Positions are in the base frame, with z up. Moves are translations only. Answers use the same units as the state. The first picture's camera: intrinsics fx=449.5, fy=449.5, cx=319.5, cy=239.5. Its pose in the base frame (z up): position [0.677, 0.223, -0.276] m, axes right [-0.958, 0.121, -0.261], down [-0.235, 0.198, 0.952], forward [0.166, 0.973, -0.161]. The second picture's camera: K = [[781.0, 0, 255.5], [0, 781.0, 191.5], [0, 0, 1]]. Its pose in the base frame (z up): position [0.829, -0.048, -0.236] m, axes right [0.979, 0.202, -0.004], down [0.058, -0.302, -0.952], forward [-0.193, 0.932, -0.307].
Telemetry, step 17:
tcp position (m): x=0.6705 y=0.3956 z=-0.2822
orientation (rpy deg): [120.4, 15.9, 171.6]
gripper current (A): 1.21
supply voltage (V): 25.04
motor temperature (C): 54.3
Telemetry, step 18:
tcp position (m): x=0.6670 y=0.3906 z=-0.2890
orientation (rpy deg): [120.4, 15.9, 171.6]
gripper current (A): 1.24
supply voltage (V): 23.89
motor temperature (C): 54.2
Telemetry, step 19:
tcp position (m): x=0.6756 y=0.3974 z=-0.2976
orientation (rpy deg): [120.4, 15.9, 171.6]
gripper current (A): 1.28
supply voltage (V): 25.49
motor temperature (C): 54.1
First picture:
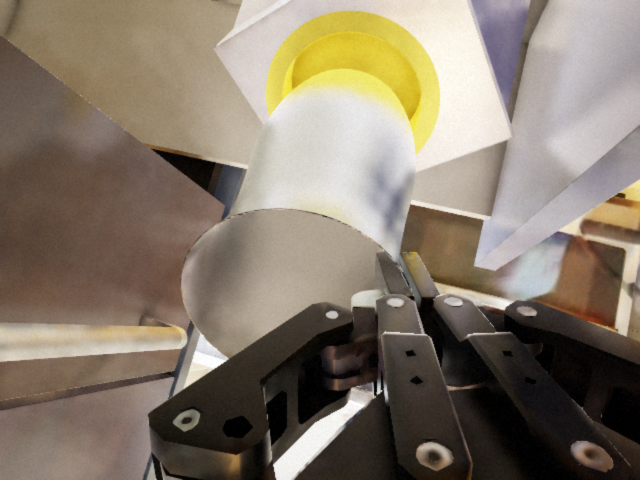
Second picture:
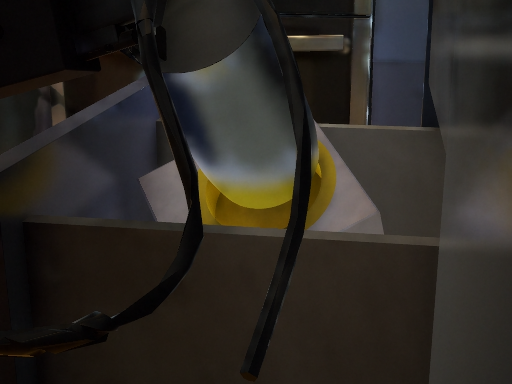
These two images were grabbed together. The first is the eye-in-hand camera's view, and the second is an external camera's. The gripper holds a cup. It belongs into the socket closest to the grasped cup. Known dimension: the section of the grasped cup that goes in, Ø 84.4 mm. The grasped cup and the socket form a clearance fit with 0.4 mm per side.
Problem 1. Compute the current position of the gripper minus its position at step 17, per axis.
x=0.0051 y=0.0018 z=-0.0154
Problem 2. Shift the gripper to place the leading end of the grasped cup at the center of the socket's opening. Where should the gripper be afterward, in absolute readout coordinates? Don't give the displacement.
x=0.6749 y=0.3889 z=-0.3125
